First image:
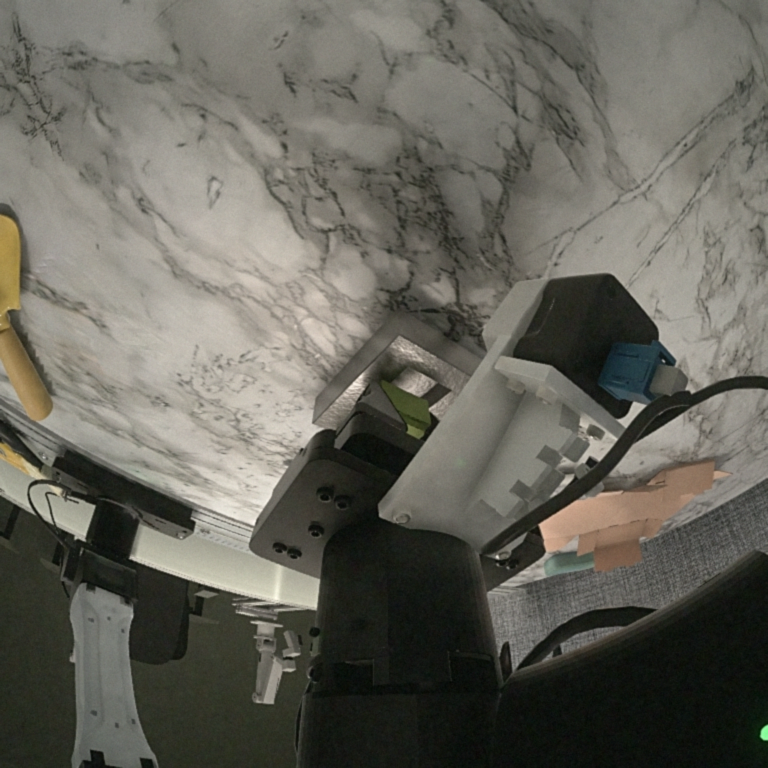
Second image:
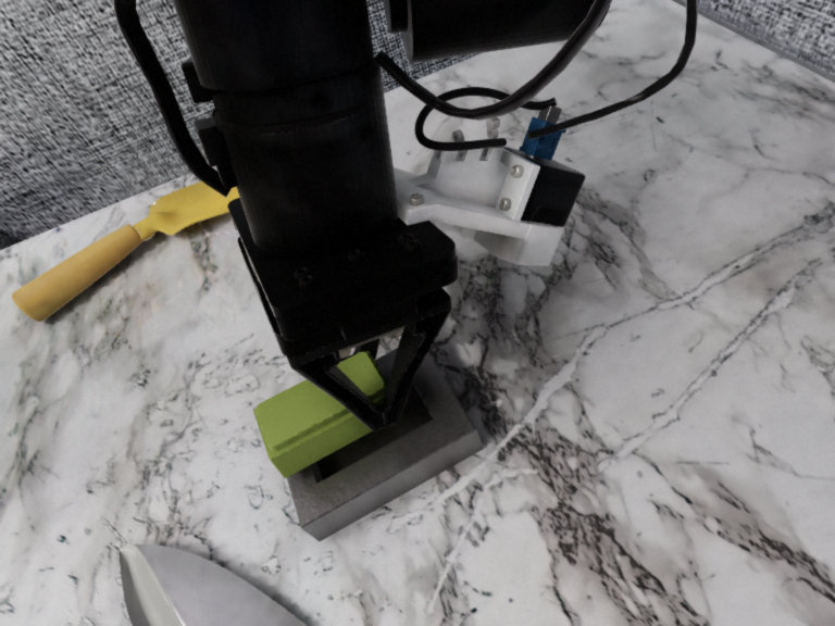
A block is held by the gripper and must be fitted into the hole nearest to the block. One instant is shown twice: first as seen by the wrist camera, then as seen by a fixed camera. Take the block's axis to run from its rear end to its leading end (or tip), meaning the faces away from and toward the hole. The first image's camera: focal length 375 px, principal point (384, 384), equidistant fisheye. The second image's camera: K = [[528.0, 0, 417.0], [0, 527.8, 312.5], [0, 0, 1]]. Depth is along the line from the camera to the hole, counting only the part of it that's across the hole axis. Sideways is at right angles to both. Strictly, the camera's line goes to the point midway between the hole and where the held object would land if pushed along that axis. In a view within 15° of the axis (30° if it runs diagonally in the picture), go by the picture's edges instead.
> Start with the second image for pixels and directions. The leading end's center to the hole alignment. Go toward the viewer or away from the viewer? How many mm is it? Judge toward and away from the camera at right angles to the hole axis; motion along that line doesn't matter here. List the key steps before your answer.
The second image: leading end at (334, 422), hole at (364, 424)
The first image: leading end at (375, 422), hole at (396, 408)
Let g be the gap along the axis, d the offset away from the second image's camera, and s the offset to the right in the second image
s ≈ -11.0 mm
In the second image it looks 10.1 mm out along the axis: 0.55 g + 0.83 d + 0.03 s = 10.1
In the first image it looks 8.4 mm out along the axis: 0.78 g - 0.28 d - 0.56 s = 8.4
Solving: g = 6.0 mm, d = 8.6 mm
So: Toward, 8.6 mm
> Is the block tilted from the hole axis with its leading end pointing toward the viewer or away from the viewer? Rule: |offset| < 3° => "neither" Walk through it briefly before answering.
If it were straight, the block would be seen about 36° from end-on
It's seen about 37° from end-on
Its rear end leans 37 - 36 = 1° away from the viewer, so its leading end points toward the viewer
So: neither
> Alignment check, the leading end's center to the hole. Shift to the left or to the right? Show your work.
Leading end at (334, 422), hole at (364, 424)
Gap along the axis ≈ 5.9 mm
Pushed straight in, it lands at (338, 427)
Its miss has a component of 22.3 px to the left
Scale that way ≈ 2.02 px/mm
Offset = 22.3 / 2.02 = 11.0 mm
So: Right
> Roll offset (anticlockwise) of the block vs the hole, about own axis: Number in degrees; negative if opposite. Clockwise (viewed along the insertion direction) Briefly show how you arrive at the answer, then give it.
Across its leading end, its midline runs from (275, 453) to (389, 392)
Matched to the hole, that would run from (275, 450) to (391, 394)
So it's rolled about 3° anticlockwise
So: +3
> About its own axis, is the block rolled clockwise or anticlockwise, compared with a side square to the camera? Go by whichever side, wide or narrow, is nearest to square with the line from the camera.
Clockwise
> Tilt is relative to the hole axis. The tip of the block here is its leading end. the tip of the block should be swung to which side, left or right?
right
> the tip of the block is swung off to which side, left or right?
left
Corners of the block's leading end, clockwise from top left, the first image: (381, 379), (428, 400), (371, 457), (329, 441)
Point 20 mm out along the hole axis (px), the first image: (397, 435)
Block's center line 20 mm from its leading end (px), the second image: (321, 399)
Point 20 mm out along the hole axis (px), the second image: (350, 405)
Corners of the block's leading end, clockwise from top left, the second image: (267, 429), (377, 371), (403, 414), (284, 479)
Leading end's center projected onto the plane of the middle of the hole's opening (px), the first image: (376, 415)
